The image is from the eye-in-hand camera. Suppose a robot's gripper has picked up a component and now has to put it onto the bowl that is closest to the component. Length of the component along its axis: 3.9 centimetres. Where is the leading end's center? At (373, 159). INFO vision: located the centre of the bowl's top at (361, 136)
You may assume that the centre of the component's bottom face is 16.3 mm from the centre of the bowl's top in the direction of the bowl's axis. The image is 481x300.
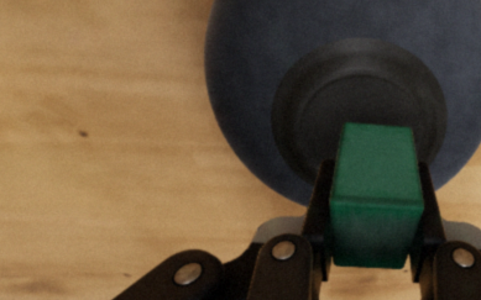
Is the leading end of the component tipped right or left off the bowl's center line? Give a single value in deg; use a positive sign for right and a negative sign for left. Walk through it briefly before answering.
Leading end at (373, 159)
30 mm back along its center line: (372, 218)
If it were straight, that would be at (381, 211)
The difference has a component of 8.7 px left
At about 3.05 px/mm, that's 8.7 / 3.05 = 2.9 mm
Its rear end leans asin(2.9 / 30) = 6° that way, so its leading end points right
Final answer: 6

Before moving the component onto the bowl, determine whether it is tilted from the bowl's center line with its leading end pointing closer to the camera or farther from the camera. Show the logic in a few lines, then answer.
Leading end at (373, 159)
30 mm back along its center line: (372, 218)
If it were straight, that would be at (381, 211)
The difference has a component of 6.7 px farther from the camera
At about 2.13 px/mm, that's 6.7 / 2.13 = 3.1 mm
Its rear end leans asin(3.1 / 30) = 6° that way, so its leading end points closer to the camera
Final answer: closer

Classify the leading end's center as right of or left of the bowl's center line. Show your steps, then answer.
Leading end at (373, 159), bowl at (361, 136)
Gap along the axis ≈ 16.3 mm
Pushed straight on, it lands at (371, 140)
Its miss has a component of 9.0 px right
Scale that way ≈ 2.19 px/mm
Offset = 9.0 / 2.19 = 4.1 mm
Final answer: right

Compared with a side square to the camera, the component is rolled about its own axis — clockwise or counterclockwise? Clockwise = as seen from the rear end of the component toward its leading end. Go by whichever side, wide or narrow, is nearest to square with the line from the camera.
clockwise

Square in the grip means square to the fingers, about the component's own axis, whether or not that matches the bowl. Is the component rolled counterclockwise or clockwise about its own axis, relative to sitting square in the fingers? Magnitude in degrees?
clockwise, 2°

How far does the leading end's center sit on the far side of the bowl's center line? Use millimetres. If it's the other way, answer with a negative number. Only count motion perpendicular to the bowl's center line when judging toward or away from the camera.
2.2

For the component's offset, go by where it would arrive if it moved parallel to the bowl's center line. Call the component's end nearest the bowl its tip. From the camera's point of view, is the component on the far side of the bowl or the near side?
The far side

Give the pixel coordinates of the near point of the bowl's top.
(352, 59)

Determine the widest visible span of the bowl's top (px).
149 px

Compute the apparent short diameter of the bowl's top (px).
132 px

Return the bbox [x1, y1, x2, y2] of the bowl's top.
[285, 59, 434, 191]
